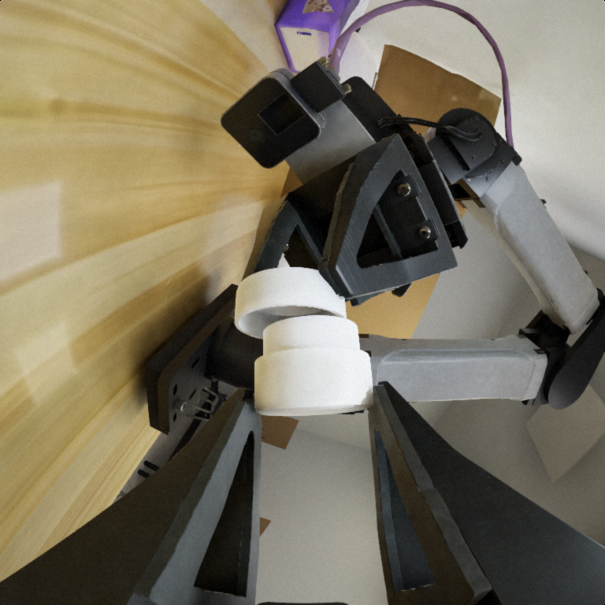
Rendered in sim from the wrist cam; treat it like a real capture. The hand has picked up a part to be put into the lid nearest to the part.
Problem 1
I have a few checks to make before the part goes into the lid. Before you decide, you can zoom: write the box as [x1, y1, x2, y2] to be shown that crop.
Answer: [210, 200, 440, 430]
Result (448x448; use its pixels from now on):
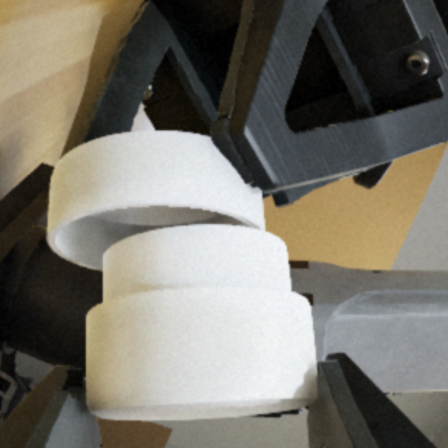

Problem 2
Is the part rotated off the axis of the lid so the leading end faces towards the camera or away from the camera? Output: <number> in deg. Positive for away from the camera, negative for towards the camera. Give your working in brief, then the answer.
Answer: If it were straight, the part would be seen about 72° from end-on
It's seen about 72° from end-on
Its rear end leans 72 - 72 = 0°
Answer: 0

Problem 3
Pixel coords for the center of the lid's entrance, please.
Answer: (156, 245)

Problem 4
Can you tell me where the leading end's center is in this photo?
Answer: (195, 259)

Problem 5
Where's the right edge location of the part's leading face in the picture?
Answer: (285, 254)

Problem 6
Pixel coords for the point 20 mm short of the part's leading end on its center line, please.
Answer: (202, 386)

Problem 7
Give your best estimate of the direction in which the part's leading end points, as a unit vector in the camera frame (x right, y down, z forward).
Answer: [-0.05, -0.91, 0.41]

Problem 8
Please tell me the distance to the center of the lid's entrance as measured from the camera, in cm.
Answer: 8.8 cm

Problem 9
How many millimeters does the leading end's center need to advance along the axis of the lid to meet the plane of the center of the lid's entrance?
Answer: 1.5 mm

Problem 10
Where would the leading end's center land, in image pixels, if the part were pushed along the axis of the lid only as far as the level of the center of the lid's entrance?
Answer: (194, 249)

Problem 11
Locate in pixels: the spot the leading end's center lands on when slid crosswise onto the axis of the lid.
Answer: (156, 254)
